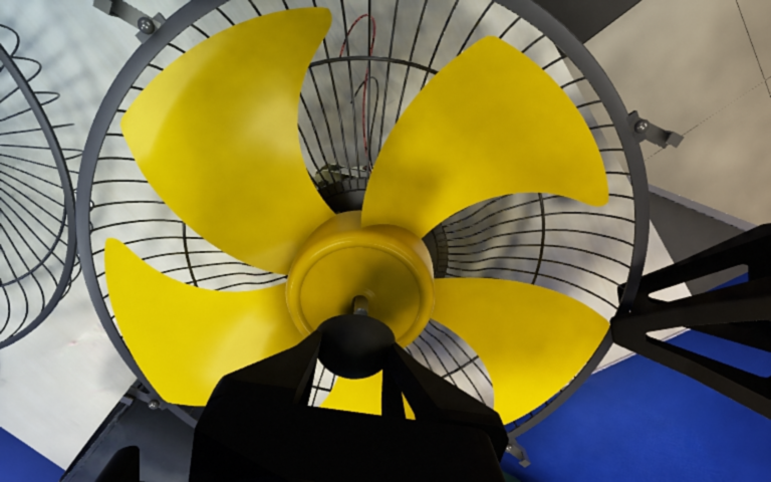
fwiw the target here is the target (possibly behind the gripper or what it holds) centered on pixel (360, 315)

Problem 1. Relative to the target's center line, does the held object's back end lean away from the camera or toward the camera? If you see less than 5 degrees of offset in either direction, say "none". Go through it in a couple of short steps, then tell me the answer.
Leading end at x=355, y=340
10 mm back along its center line: x=352, y=359
If it were straight, that would be at x=353, y=354
The difference has a component of 5.2 px away from the camera
At about 1.83 px/mm, that's 5.2 / 1.83 = 2.8 mm
Its back end leans asin(2.8 / 10) = 16° that way, so its leading end points toward the camera
Answer: Away
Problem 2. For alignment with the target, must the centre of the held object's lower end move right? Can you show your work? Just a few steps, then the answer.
Leading end at x=355, y=340, target at x=360, y=315
Gap along the axis ≈ 11.8 mm
Pushed straight on, it lands at x=356, y=324
Its miss has a component of 3.3 px left
Scale that way ≈ 2.07 px/mm
Offset = 3.3 / 2.07 = 1.6 mm
Answer: Yes
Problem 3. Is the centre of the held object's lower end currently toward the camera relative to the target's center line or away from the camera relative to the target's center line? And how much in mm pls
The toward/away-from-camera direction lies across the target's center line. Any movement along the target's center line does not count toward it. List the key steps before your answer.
Leading end at x=355, y=340, target at x=360, y=315
Gap along the axis ≈ 11.8 mm
Pushed straight on, it lands at x=356, y=324
Its miss has a component of 10.1 px away from the camera
Scale that way ≈ 1.73 px/mm
Offset = 10.1 / 1.73 = 5.8 mm
Answer: 5.8 mm away
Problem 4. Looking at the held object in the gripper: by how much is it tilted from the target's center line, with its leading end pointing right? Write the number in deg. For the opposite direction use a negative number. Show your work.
Leading end at x=355, y=340
10 mm back along its center line: x=352, y=359
If it were straight, that would be at x=353, y=354
The difference has a component of 0.2 px left
At about 2.3 px/mm, that's 0.2 / 2.3 = 0.1 mm
Its back end leans asin(0.1 / 10) = 1° that way, so its leading end points right
Answer: 1
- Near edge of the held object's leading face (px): x=357, y=314
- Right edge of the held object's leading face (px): x=395, y=343
